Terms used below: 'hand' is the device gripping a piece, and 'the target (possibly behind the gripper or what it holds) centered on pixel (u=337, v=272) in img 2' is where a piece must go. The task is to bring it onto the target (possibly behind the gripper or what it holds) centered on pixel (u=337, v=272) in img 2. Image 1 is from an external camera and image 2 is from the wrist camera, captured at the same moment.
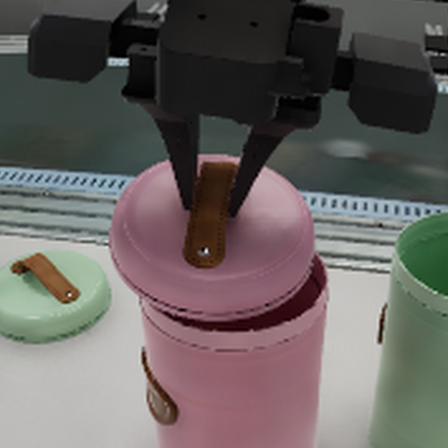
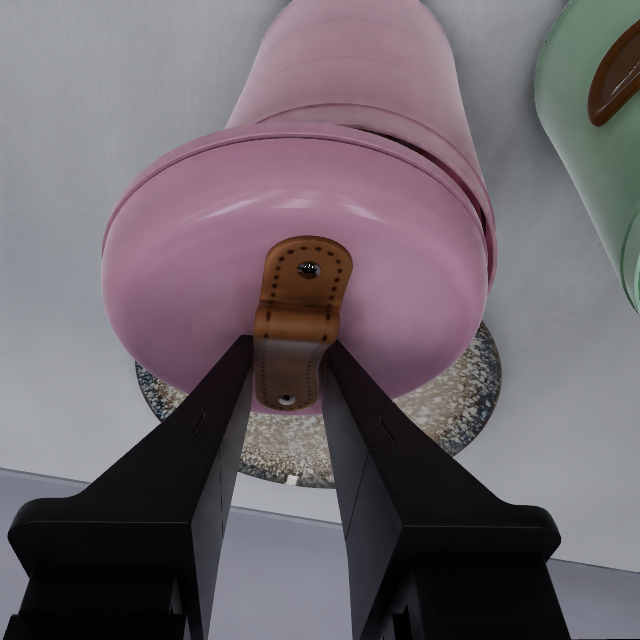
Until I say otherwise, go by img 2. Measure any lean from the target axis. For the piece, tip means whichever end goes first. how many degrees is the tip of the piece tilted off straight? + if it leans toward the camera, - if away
+11°
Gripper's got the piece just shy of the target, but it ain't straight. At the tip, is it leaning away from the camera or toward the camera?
Toward
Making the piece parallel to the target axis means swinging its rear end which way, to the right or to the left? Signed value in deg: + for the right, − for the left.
-6
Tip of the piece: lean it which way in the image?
Right
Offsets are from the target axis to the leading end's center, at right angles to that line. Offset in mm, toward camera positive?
7.0 mm
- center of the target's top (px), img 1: (233, 272)
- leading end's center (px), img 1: (212, 241)
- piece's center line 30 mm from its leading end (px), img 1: (215, 200)
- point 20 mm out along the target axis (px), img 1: (233, 241)
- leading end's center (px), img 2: (297, 279)
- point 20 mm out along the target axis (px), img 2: (333, 312)
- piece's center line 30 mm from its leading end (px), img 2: (295, 363)
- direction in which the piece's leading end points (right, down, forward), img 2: [-0.01, -0.81, 0.58]
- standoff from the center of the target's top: 14.7 mm
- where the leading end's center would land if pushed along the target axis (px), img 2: (301, 251)
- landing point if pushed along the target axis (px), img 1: (212, 264)
